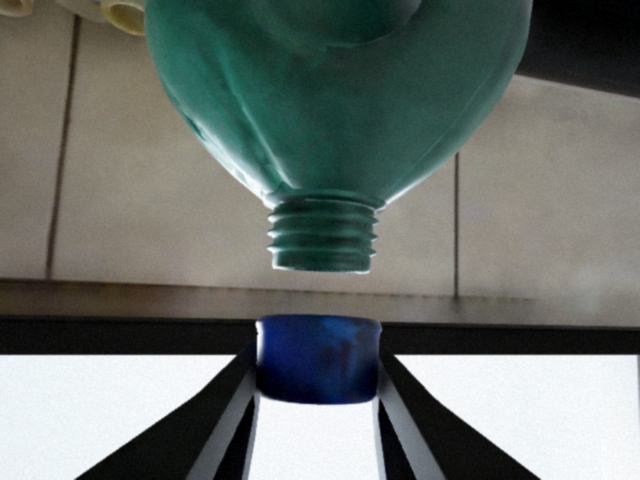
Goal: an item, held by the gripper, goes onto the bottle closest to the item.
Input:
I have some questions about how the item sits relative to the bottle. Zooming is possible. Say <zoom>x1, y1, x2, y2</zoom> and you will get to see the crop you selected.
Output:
<zoom>230, 230, 420, 420</zoom>
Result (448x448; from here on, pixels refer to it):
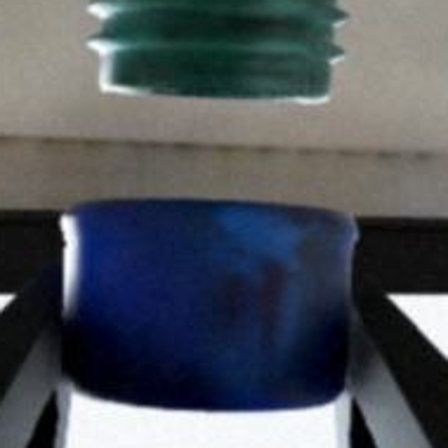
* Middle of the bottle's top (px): (214, 95)
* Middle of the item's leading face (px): (210, 212)
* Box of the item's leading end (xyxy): [63, 197, 357, 223]
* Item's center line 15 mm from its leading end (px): (205, 345)
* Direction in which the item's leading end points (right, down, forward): [0.04, -0.96, 0.28]
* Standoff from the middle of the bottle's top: 13.8 mm
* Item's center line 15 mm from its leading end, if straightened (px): (203, 341)
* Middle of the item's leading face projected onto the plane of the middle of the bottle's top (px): (215, 96)

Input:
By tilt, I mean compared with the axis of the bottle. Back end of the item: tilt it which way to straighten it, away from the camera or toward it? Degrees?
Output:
Away from the camera, 10°

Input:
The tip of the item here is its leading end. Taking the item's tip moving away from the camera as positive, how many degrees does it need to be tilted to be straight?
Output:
-10°

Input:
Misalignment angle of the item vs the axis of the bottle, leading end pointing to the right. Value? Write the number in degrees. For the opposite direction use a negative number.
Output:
-1
